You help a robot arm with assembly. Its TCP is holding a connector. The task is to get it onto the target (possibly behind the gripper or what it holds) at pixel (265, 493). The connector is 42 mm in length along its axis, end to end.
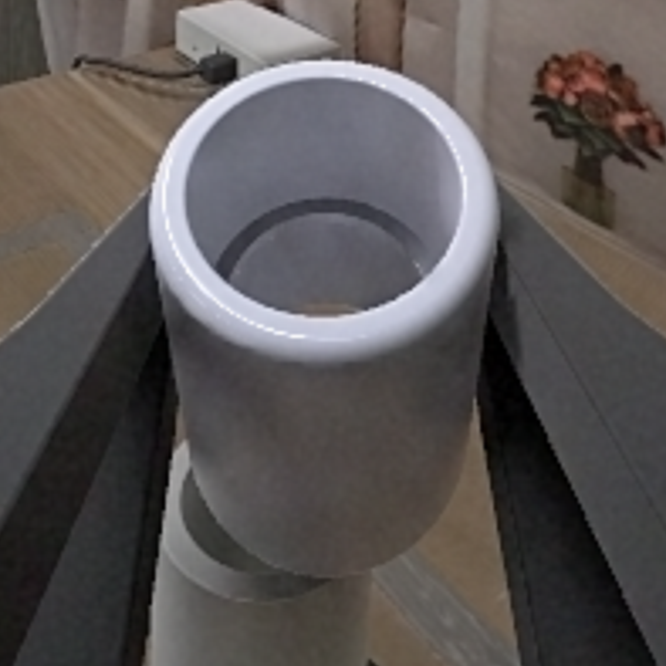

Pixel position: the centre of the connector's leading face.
x=327, y=411
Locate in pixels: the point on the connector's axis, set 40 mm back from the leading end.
x=324, y=196
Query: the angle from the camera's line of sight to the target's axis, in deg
46°
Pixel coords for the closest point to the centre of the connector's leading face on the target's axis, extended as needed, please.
x=268, y=428
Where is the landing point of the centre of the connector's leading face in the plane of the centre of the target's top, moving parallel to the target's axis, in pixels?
x=324, y=475
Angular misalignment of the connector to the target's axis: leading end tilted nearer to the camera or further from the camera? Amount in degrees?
further, 23°
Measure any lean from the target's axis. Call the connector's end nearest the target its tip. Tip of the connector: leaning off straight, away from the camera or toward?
Away
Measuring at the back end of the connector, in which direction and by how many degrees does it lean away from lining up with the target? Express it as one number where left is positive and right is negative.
+3°
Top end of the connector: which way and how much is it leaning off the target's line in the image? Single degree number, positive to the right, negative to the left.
-3°
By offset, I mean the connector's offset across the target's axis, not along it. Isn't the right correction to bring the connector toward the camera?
Yes
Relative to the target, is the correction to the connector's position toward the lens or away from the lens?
Toward the lens
